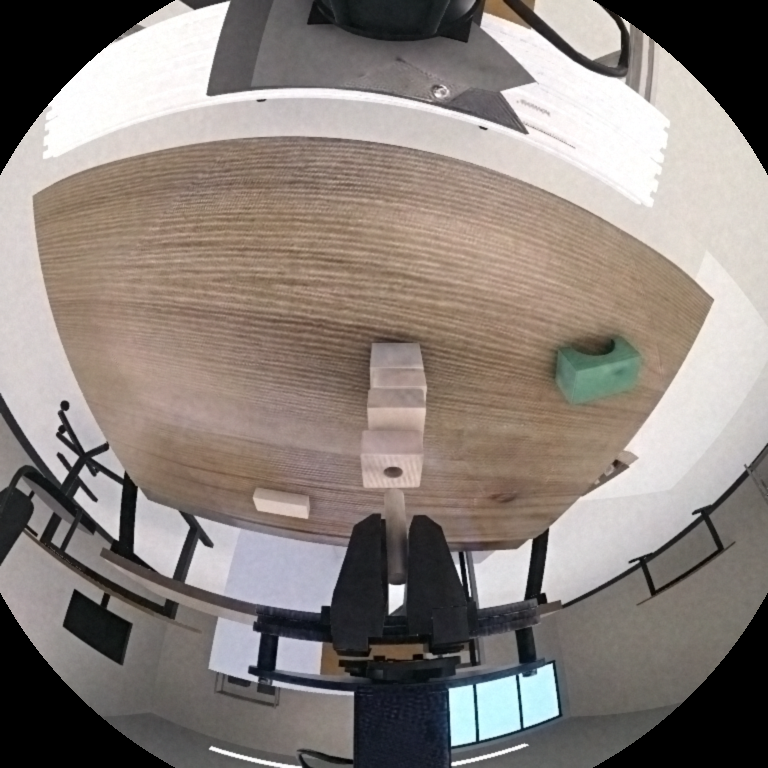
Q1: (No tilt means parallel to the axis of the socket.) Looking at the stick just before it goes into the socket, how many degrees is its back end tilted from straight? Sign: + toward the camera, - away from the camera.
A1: +15°

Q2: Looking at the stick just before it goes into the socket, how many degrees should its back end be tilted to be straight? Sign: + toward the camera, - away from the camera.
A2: -15°

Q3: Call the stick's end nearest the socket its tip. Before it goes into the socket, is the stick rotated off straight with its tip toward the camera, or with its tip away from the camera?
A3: It's rotated with its tip away from the camera.
